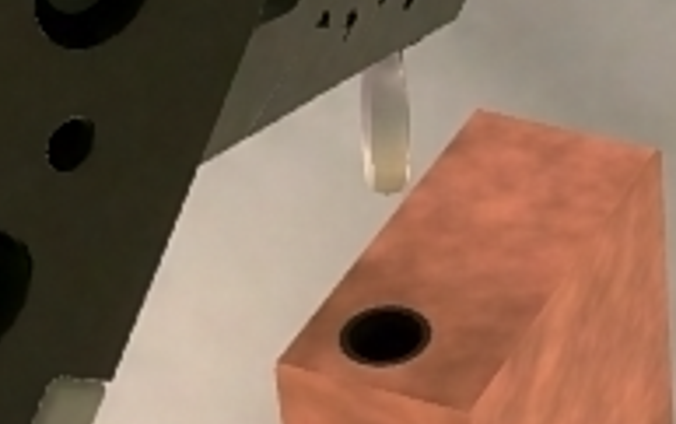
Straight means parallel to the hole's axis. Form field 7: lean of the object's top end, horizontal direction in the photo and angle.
Right, 4°
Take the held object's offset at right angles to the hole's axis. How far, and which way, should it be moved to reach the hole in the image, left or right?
1 mm left
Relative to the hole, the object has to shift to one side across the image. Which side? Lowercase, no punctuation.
left
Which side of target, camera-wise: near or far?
Far.
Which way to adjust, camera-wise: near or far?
Near.
